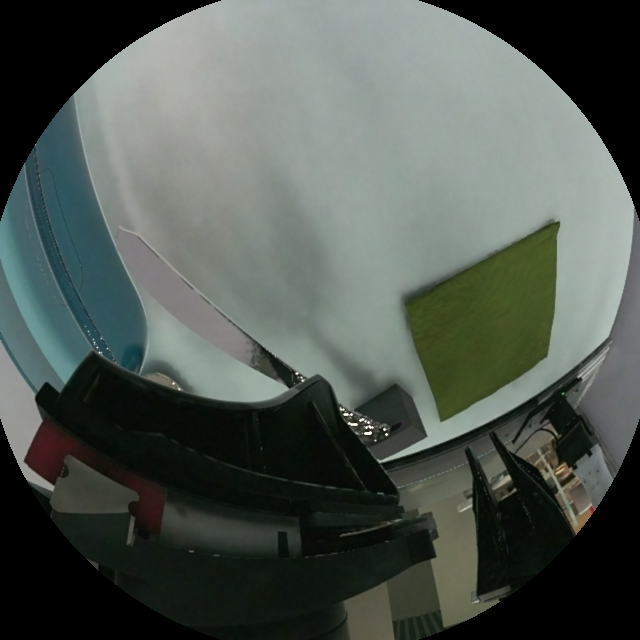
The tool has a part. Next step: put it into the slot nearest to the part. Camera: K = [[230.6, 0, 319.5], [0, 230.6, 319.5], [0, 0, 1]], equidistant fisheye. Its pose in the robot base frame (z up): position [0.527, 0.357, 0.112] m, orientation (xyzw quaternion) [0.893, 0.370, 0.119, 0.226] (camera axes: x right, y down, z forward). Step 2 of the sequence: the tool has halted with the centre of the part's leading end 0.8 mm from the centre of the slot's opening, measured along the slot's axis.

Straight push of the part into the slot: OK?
Not yet. Tilt the part's back end 4° farther from the camera, pivoting on its leading end. Shift the part 7.5 mm up in the image. Then guide it straight in.
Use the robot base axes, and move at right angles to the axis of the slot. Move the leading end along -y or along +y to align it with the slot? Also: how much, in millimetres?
6.0 mm +y
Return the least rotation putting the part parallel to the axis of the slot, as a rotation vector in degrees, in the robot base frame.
[0, -3, 3]
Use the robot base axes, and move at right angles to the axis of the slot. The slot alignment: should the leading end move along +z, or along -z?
-z
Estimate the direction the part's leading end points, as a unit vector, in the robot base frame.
[1.00, -0.05, -0.05]
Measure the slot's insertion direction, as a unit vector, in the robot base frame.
[1.00, 0.00, 0.00]
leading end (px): (384, 437)
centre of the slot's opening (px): (389, 430)
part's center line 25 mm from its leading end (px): (369, 429)
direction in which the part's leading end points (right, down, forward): [0.66, 0.61, 0.44]
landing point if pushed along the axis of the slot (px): (384, 438)
